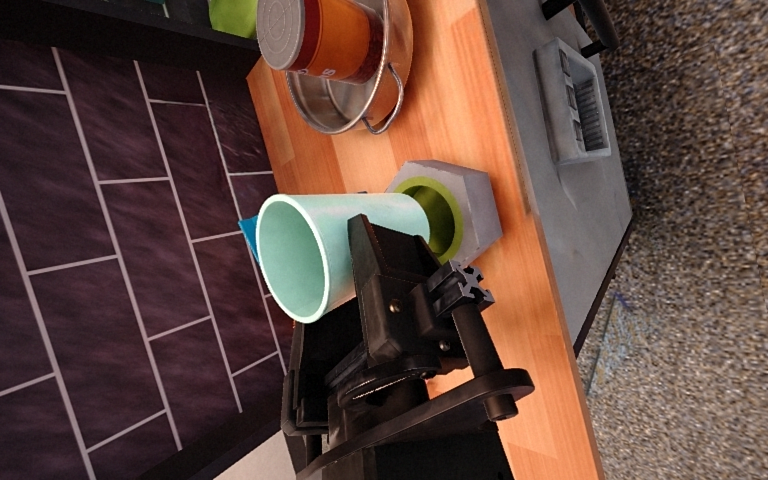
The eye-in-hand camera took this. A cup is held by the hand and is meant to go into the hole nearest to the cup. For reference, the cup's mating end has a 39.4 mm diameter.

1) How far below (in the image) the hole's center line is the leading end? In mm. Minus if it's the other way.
-0.6
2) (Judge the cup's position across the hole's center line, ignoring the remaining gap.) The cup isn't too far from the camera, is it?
Yes, it is.
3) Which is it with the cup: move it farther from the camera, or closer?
Move it closer to the camera, 2.4 mm.
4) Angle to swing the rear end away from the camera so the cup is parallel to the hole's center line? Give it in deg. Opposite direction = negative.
1
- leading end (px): (401, 228)
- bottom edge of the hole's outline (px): (431, 260)
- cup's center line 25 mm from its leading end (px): (367, 238)
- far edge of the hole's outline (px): (394, 231)
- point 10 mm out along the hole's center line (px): (409, 227)
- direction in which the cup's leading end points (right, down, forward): [0.67, -0.20, 0.72]
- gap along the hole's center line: 14.2 mm
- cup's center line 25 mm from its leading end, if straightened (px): (366, 238)
